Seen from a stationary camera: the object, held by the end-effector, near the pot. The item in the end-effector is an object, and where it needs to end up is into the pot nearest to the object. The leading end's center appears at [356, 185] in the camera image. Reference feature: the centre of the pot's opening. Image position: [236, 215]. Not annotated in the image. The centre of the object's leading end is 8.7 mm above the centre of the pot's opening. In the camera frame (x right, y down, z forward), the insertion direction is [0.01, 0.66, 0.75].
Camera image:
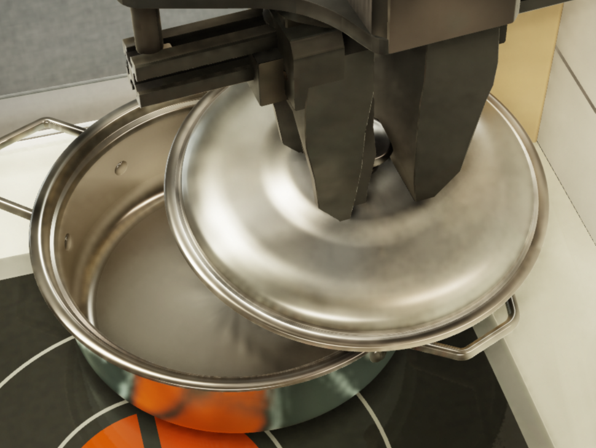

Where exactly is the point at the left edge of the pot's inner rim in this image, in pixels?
[43, 215]
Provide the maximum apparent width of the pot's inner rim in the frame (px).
384 px
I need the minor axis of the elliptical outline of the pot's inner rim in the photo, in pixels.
289 px
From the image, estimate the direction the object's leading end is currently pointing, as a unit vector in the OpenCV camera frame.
[-0.03, 0.59, 0.81]
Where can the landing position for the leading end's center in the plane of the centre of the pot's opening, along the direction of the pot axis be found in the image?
[355, 210]
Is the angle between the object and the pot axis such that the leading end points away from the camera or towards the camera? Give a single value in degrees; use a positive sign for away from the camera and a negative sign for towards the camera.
+5
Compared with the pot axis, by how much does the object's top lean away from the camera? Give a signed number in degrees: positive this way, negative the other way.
-5
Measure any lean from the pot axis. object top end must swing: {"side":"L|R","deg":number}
{"side":"L","deg":3}
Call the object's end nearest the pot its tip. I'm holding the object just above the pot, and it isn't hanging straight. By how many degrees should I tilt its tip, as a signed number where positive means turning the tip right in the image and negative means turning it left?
3°
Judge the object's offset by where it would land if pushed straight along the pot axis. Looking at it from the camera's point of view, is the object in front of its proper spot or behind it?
behind
